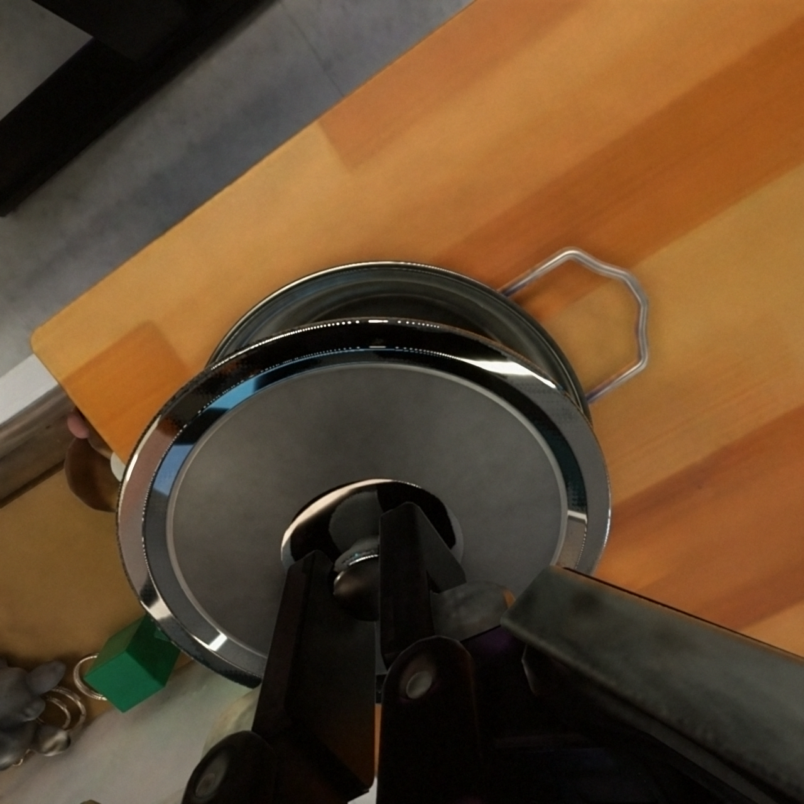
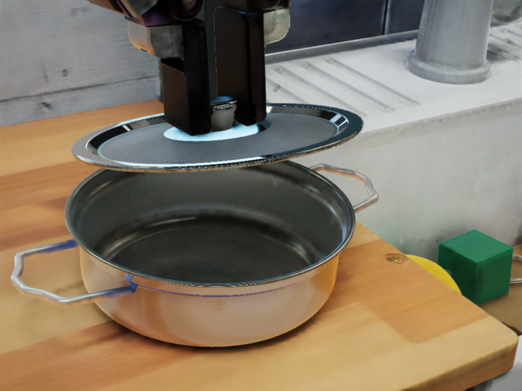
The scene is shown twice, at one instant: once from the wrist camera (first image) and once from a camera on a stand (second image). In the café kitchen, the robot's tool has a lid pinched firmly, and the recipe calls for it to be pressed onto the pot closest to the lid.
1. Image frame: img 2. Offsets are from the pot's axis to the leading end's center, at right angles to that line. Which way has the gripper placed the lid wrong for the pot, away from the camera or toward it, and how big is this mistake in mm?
Away from the camera, 6 mm.
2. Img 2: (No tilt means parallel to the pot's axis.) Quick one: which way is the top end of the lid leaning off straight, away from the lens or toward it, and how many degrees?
Away from the lens, 12°
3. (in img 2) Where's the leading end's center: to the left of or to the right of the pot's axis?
right
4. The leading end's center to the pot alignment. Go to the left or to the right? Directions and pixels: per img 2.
left
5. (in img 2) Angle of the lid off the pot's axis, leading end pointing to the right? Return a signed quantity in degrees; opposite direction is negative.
7
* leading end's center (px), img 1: (373, 540)
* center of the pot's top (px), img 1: (387, 471)
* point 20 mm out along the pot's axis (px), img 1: (380, 508)
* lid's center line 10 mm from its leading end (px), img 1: (375, 575)
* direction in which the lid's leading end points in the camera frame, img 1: [-0.09, -0.47, 0.88]
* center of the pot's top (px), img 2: (211, 207)
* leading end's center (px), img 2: (218, 139)
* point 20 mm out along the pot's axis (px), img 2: (213, 154)
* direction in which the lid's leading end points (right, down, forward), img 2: [0.08, 0.96, 0.27]
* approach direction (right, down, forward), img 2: [-0.05, 0.89, 0.46]
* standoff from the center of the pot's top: 23 mm
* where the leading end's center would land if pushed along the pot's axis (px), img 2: (216, 199)
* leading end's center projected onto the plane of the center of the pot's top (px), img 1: (382, 492)
